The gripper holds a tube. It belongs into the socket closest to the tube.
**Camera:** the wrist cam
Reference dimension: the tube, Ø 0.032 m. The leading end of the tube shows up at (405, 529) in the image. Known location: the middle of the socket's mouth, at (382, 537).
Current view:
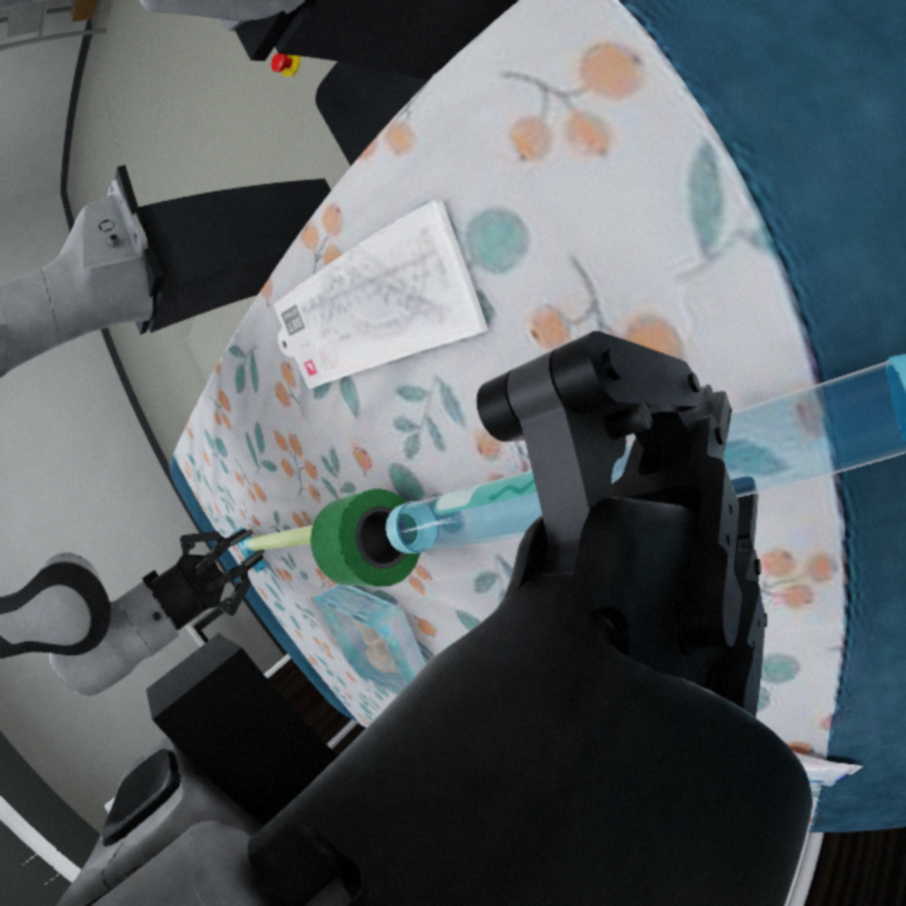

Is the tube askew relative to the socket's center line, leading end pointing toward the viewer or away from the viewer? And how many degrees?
1 deg away
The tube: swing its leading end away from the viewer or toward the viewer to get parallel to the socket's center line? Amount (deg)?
1 deg toward
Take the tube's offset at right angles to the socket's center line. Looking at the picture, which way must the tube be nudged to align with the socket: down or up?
Down
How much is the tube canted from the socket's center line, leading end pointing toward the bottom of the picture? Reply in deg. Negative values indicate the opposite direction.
1
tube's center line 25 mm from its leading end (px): (429, 524)
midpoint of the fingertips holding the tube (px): (716, 456)
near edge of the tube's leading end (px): (385, 532)
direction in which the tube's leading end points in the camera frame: [-0.66, 0.24, 0.72]
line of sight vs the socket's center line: 33 deg
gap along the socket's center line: 28.1 mm
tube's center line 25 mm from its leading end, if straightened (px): (429, 525)
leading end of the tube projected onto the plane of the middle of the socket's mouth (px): (381, 533)
